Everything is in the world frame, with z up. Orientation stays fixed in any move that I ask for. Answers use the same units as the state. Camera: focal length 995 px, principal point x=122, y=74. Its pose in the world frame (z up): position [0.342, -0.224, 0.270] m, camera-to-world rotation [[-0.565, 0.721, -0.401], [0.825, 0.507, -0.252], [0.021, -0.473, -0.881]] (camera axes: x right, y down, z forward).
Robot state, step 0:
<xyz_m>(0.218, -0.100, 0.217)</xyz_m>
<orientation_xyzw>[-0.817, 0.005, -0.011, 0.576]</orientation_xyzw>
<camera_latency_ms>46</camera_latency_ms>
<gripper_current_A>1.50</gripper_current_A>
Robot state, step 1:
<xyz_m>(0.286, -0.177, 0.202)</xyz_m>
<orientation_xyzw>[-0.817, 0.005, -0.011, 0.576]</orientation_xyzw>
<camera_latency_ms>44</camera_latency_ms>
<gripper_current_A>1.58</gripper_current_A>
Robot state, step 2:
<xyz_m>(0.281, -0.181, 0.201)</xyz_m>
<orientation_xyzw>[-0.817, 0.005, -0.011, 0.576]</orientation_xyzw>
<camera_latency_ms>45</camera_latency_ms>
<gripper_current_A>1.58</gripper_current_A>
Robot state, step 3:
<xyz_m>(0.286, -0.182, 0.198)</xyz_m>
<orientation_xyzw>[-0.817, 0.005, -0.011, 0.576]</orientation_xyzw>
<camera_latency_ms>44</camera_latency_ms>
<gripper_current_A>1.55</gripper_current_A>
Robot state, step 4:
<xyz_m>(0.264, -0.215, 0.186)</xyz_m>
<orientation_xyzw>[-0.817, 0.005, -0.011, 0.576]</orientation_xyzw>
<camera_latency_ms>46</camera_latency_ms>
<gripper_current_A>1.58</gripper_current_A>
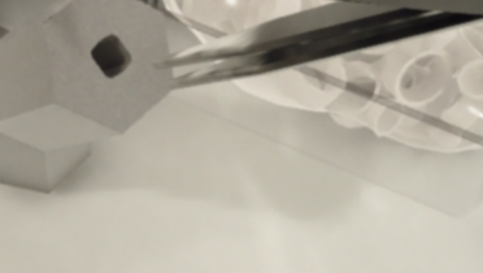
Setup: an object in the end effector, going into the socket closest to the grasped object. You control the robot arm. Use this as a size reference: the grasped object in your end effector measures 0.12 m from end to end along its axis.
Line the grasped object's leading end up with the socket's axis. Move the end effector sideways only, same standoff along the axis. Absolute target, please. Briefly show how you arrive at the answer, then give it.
Now at (0.264, -0.215, 0.186)
Move by (-0.010, -0.002, 0.001)
x: 0.264 - 0.010 = 0.254
y: -0.215 - 0.002 = -0.217
z: 0.186 + 0.001 = 0.187
=> (0.254, -0.217, 0.187)
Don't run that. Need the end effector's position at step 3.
(0.286, -0.182, 0.198)
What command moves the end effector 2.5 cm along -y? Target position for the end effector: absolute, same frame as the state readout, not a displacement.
(0.264, -0.240, 0.186)
